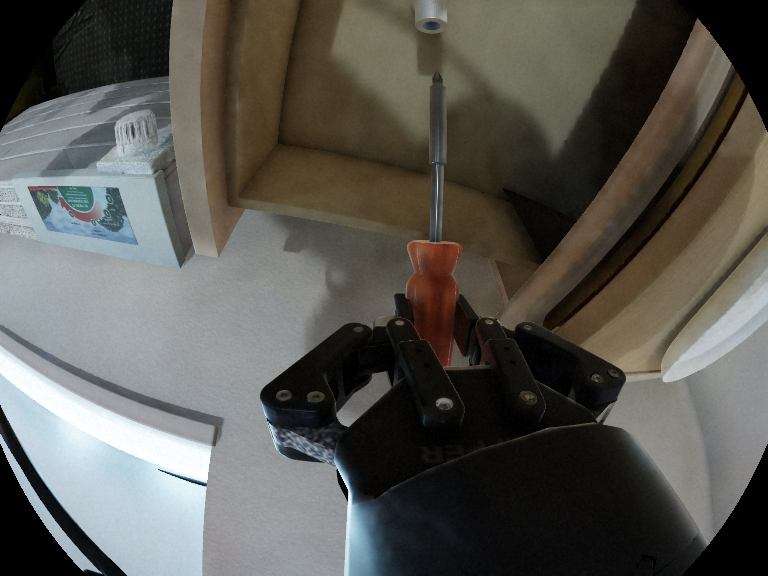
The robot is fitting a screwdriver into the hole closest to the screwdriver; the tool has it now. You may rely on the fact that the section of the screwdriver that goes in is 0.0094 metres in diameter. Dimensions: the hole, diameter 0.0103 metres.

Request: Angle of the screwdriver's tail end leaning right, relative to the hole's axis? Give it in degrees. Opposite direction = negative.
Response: 0
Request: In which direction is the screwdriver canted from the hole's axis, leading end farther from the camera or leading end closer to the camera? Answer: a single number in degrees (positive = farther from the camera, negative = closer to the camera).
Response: 4
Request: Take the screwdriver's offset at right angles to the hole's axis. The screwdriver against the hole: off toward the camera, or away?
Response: away
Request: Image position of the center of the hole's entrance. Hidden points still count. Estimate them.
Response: (431, 25)
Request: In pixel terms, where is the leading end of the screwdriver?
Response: (437, 71)
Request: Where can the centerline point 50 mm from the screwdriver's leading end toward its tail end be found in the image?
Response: (437, 148)
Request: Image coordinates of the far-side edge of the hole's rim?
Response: (431, 30)
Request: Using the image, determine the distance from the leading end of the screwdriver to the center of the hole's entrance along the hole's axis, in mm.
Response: 29.8 mm
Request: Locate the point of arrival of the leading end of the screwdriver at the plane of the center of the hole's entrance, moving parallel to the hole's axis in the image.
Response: (435, 32)
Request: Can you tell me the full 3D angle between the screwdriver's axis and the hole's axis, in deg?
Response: 4 deg
